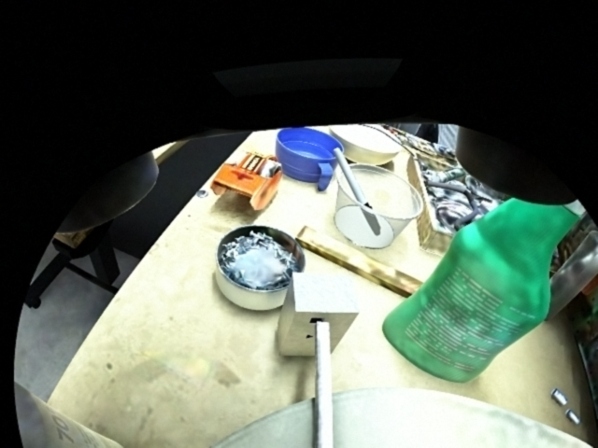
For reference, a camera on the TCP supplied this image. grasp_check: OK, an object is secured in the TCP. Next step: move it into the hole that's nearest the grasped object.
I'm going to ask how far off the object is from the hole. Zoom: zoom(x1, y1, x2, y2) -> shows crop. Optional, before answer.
zoom(270, 280, 370, 380)
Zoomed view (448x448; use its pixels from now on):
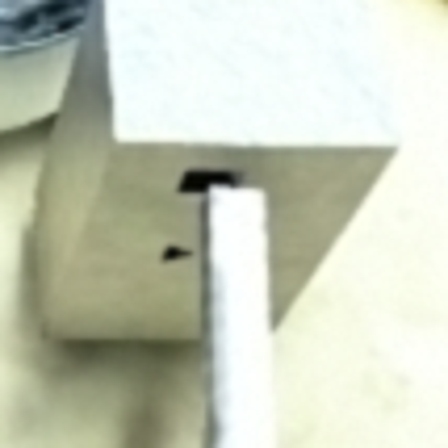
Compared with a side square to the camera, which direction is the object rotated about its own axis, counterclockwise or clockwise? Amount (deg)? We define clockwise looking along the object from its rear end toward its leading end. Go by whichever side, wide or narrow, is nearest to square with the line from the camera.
Can't tell exactly from this view: probably between 41 degrees clockwise and 8 degrees clockwise. I'd look again from closer, or from another side.
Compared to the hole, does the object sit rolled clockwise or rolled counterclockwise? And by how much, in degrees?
Unclear from this view: somewhere between 23 degrees clockwise and 11 degrees counterclockwise. A closer look or another angle would help.
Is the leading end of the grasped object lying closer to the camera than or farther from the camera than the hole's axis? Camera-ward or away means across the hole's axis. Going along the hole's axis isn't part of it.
Closer
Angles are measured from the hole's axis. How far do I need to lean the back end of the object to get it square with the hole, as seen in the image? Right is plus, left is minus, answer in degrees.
6°
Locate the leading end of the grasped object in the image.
[232, 196]
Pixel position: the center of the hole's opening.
[211, 181]
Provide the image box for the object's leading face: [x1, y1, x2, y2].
[198, 183, 266, 209]
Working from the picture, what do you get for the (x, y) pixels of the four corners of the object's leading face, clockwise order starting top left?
[209, 183], [266, 190], [254, 209], [198, 202]
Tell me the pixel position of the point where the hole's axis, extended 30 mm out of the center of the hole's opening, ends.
[233, 354]
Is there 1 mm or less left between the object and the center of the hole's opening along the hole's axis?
No
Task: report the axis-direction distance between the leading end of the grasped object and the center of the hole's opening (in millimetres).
7 mm
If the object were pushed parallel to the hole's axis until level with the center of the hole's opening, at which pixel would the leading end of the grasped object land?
[226, 156]
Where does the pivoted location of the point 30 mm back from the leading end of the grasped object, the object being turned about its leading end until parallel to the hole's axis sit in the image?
[257, 378]
